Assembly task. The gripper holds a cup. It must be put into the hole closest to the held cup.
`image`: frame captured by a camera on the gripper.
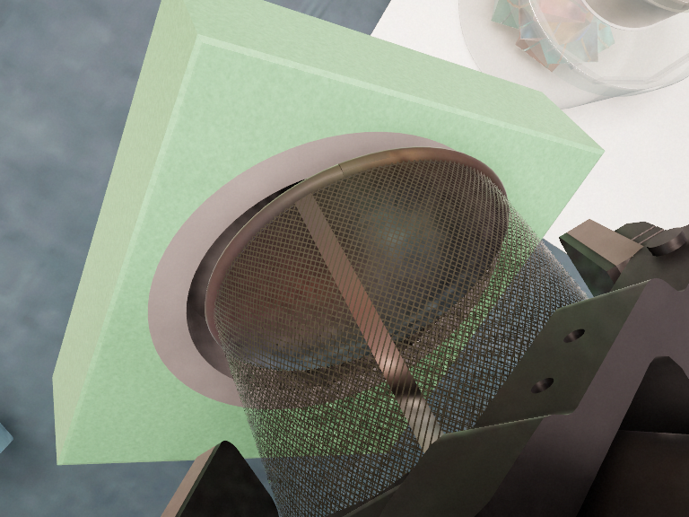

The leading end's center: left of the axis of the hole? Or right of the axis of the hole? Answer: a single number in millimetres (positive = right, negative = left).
8.9

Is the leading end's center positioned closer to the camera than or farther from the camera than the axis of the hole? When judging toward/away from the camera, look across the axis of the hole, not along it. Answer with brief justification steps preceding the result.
Leading end at x=361, y=268, hole at x=336, y=291
Gap along the axis ≈ 10.3 mm
Pushed straight in, it lands at x=348, y=244
Its miss has a component of 37.2 px closer to the camera
Scale that way ≈ 2.42 px/mm
Offset = 37.2 / 2.42 = 15.4 mm
Answer: closer

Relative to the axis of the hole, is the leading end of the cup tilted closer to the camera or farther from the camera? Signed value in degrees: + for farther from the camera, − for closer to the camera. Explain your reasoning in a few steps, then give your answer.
Leading end at x=361, y=268
30 mm back along its center line: x=408, y=362
If it were straight, that would be at x=405, y=352
The difference has a component of 11.0 px farther from the camera
At about 2.4 px/mm, that's 11.0 / 2.4 = 4.6 mm
Its tail end leans asin(4.6 / 30) = 9° that way, so its leading end points closer to the camera
Answer: -9
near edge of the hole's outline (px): x=282, y=188
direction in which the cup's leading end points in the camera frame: [-0.36, -0.74, 0.57]
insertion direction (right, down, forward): [-0.33, -0.65, 0.69]
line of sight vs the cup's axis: 57°
